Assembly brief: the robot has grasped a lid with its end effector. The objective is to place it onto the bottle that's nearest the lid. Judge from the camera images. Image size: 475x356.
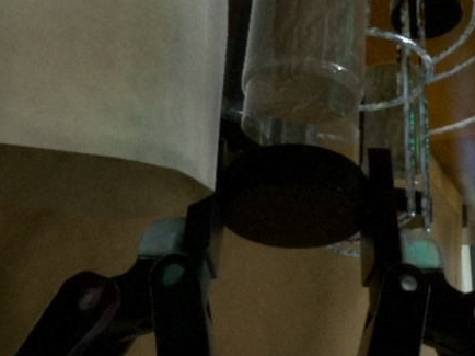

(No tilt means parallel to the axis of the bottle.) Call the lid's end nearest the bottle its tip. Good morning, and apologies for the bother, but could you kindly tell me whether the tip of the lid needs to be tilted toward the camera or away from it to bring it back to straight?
Toward
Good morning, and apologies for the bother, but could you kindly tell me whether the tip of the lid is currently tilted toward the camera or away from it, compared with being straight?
Away
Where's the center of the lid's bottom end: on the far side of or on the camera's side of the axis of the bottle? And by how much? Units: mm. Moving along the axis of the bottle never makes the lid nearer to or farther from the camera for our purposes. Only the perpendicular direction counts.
Camera's side, 3.1 mm
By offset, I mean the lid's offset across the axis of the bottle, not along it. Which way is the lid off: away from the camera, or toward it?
toward
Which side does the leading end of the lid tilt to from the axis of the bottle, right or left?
Left
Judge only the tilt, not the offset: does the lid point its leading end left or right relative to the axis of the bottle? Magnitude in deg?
Left, 2 degrees
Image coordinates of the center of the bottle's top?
(302, 101)
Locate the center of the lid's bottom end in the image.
(294, 184)
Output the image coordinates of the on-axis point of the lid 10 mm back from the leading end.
(293, 213)
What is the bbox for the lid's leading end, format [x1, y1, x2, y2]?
[222, 142, 366, 217]
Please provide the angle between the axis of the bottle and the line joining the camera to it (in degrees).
62 degrees
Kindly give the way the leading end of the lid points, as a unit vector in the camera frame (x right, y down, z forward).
[0.02, -0.82, 0.57]
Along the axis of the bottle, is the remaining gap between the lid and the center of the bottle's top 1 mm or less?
No
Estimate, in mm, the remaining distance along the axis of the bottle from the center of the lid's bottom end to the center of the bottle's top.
31.7 mm
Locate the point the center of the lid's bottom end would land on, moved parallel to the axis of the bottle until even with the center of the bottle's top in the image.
(301, 96)
